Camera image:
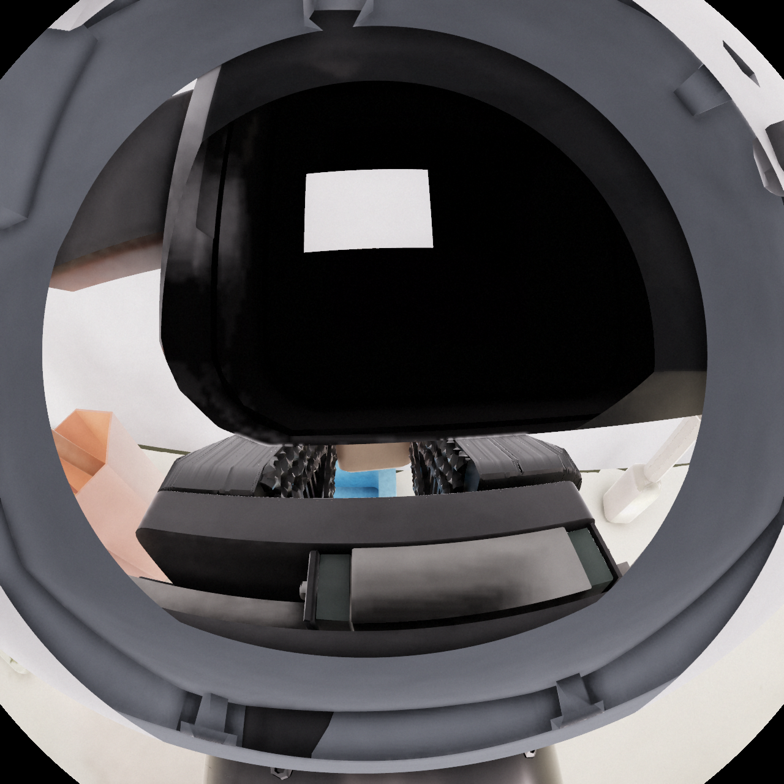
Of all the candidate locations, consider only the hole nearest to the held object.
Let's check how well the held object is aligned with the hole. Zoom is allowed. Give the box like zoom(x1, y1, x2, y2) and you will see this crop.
zoom(280, 360, 510, 590)
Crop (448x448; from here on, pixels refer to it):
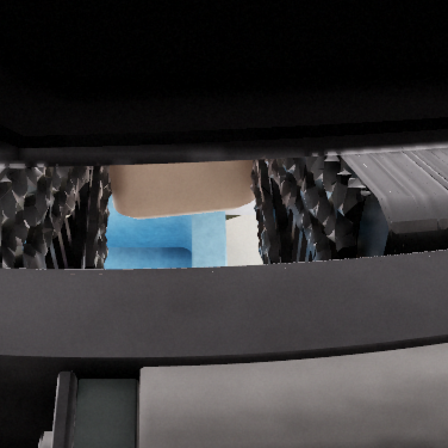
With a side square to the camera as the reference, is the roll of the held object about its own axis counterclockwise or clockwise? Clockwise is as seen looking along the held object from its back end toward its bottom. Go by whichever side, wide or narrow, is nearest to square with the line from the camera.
Counterclockwise
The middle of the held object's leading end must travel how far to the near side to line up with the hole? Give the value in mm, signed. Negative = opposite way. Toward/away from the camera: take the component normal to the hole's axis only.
-3.5
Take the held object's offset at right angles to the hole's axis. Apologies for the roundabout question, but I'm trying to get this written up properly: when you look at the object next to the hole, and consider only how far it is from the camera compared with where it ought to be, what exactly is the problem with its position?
It's too close to the camera
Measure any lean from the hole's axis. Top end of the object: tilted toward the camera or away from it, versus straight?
Away
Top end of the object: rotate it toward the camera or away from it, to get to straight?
Toward
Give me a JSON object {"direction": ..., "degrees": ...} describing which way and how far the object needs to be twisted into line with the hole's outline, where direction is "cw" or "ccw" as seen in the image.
{"direction": "cw", "degrees": 7}
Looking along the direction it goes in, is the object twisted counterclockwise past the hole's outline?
Yes.
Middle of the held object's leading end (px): (182, 181)
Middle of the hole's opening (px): (131, 248)
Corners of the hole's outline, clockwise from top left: (77, 207), (192, 207), (192, 291), (68, 290)
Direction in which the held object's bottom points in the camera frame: [0.01, 0.83, 0.55]
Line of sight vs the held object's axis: 46°
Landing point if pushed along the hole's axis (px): (188, 253)
